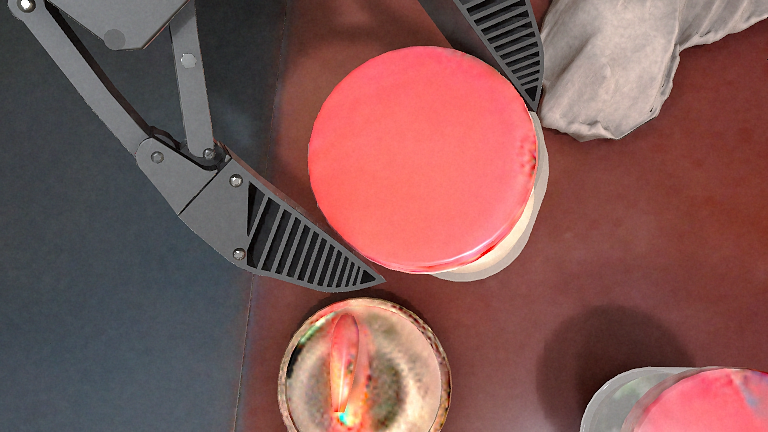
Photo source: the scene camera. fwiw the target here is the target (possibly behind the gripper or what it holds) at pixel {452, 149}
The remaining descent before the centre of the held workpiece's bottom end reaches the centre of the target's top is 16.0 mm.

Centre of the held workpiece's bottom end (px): (423,165)
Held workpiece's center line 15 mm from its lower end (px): (419,153)
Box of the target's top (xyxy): [363, 64, 545, 238]
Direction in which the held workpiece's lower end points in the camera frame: [0.13, 0.19, 0.97]
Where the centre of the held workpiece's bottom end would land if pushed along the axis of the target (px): (427,178)
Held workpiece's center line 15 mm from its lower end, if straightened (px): (419,152)

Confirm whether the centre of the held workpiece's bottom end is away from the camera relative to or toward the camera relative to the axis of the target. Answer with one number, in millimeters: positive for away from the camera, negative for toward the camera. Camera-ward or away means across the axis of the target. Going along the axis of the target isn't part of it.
-8

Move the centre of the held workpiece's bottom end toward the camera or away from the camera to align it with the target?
Away
